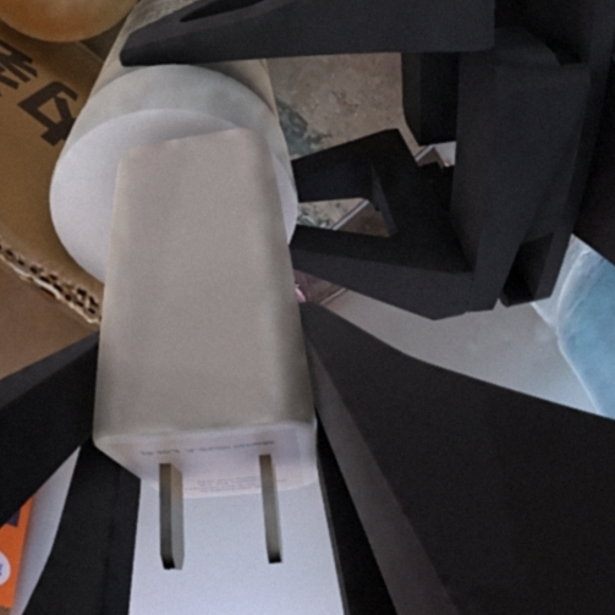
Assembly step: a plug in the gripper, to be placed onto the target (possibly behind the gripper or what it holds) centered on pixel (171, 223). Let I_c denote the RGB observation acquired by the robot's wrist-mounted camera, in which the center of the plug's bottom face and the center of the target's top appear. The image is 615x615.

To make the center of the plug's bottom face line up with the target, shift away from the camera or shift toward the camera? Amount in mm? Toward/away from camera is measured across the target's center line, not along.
Away, 6.6 mm
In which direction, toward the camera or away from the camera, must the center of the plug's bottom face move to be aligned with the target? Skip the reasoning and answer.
Away
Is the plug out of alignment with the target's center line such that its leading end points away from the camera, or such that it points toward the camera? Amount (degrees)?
Toward, 9°
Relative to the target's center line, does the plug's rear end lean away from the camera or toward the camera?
Away
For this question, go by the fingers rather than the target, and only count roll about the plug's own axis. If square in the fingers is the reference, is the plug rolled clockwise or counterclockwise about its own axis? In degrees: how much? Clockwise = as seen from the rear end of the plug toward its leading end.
Counterclockwise, 1°
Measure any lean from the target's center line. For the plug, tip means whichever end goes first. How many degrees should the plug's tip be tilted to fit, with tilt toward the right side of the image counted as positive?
3°
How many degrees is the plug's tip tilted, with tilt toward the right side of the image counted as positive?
-3°
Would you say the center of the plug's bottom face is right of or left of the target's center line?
Right
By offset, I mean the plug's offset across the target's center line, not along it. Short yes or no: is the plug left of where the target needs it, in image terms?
No
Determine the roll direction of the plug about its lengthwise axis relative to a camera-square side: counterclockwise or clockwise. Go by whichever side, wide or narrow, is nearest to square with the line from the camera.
Counterclockwise
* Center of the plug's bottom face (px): (209,212)
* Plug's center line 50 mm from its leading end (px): (224,485)
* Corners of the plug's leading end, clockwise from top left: (110,147), (266,120), (286,262), (168,279)
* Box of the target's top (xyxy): [49, 114, 295, 305]
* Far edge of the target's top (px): (169,305)
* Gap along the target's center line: 3.8 mm
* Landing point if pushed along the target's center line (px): (210,200)
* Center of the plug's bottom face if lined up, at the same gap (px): (170,236)
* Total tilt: 10°
